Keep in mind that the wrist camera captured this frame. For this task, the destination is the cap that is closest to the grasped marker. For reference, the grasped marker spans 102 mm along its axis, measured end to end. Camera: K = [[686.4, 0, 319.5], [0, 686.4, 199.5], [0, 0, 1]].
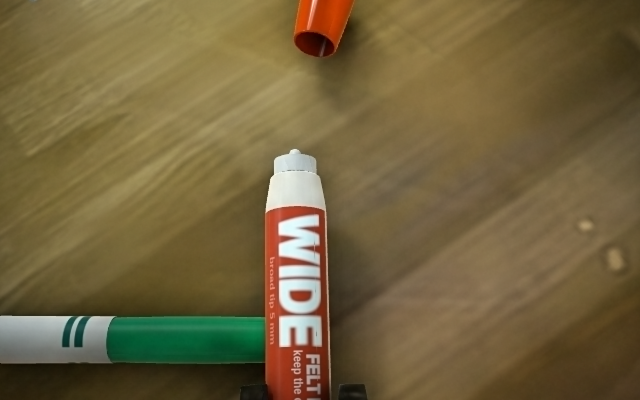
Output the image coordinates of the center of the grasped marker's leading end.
[294, 149]
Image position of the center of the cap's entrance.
[314, 44]
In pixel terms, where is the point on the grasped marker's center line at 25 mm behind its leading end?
[296, 229]
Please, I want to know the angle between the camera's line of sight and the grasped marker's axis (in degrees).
69
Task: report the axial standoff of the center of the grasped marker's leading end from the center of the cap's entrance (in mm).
40.3
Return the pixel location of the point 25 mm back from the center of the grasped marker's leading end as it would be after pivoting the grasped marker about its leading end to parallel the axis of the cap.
[274, 224]
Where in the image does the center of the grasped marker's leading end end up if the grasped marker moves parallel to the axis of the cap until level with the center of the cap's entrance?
[324, 40]
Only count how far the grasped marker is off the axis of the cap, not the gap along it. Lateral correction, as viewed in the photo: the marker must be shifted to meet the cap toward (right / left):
Left
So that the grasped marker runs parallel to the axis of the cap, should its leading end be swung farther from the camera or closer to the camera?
farther
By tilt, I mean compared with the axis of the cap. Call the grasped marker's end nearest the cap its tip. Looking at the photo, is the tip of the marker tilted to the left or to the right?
To the left.
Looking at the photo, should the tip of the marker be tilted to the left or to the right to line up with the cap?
To the right.
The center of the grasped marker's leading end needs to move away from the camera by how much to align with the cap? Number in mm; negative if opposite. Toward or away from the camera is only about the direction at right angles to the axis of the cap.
3.5
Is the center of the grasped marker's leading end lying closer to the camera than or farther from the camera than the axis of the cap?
closer
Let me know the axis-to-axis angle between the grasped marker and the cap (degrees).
15
